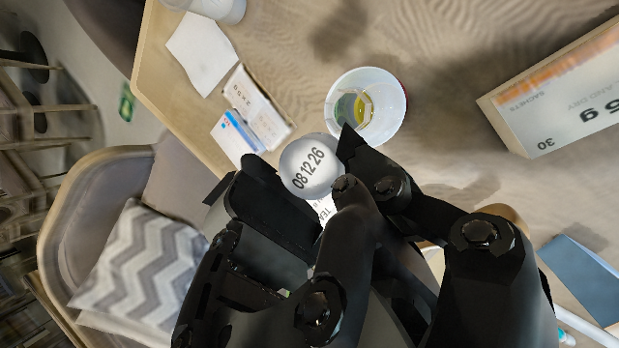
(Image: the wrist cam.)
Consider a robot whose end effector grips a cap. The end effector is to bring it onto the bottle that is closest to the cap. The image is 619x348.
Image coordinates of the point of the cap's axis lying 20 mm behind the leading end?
(307,170)
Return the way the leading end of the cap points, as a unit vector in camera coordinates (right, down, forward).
[0.33, -0.27, 0.90]
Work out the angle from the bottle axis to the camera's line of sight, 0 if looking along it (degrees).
13.9°
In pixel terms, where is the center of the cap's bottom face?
(319,160)
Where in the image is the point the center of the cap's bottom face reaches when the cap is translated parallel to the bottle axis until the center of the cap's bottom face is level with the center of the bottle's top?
(328,155)
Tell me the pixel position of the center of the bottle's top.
(344,112)
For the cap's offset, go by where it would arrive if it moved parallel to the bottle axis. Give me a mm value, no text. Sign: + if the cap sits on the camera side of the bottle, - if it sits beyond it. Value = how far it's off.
-19
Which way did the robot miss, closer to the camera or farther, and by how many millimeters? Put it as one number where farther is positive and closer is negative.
+19 mm
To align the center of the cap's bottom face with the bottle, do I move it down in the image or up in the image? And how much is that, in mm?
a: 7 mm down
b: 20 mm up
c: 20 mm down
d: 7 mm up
b
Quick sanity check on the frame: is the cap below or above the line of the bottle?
Below
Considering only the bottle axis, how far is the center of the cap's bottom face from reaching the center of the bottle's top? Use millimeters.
Hard to tell when looking along the axis: probably 14 to 27 mm. A look from the side would settle it.
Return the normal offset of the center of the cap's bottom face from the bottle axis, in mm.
27 mm
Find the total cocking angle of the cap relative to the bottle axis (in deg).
3.4°
